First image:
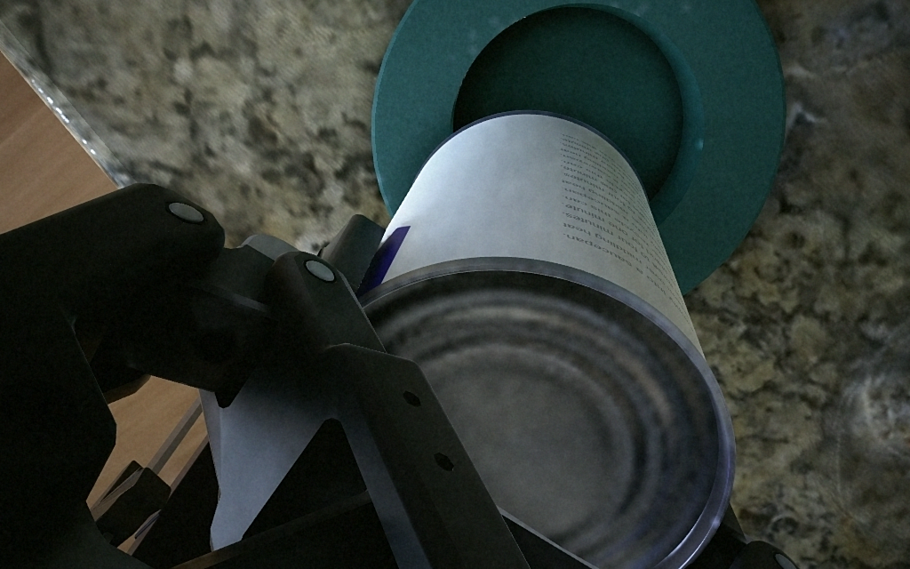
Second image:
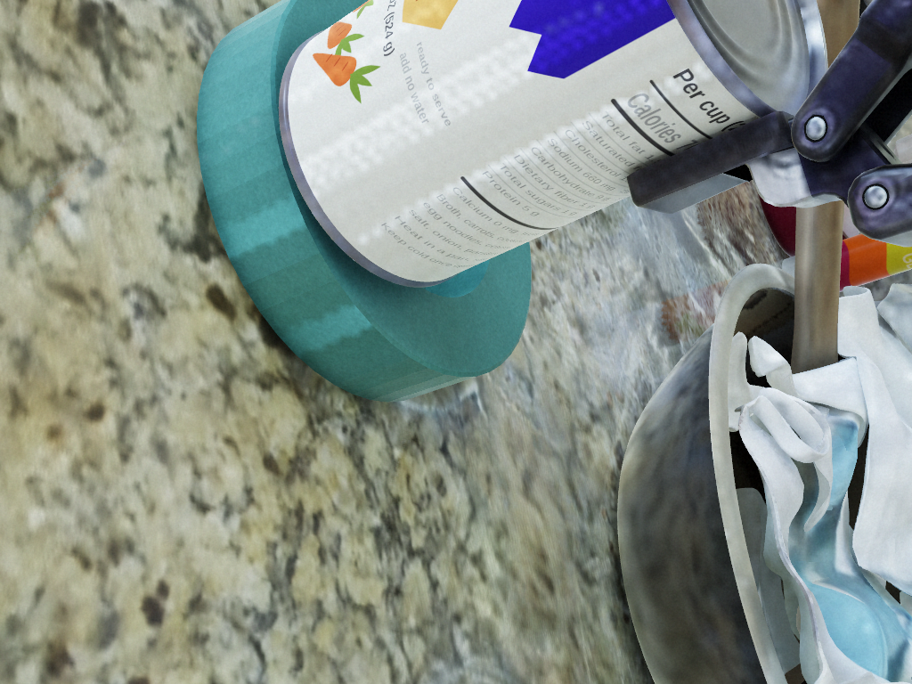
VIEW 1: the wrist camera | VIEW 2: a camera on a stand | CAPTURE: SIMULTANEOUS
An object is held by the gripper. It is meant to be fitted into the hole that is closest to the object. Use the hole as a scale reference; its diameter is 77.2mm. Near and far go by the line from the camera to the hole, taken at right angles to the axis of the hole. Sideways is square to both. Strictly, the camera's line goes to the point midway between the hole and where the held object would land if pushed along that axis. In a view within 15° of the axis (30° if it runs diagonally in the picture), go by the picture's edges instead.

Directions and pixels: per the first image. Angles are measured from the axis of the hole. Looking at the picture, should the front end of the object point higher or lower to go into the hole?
lower
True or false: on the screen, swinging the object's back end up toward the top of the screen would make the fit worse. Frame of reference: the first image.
False
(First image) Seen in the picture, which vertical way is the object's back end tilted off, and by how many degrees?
Down, 6.3°
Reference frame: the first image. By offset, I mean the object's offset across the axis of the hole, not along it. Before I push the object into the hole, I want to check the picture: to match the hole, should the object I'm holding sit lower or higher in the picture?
higher
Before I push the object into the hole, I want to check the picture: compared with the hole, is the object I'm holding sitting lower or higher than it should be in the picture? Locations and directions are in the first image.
lower
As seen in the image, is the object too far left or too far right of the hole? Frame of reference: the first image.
Too far left
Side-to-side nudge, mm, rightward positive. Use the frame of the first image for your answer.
14.9 mm
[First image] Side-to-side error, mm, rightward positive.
-14.9 mm
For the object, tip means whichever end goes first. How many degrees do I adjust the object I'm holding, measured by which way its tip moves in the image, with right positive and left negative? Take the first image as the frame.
-4.6°
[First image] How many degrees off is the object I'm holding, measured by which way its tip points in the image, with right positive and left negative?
4.6°
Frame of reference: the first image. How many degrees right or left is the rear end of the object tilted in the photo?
4.6° left.
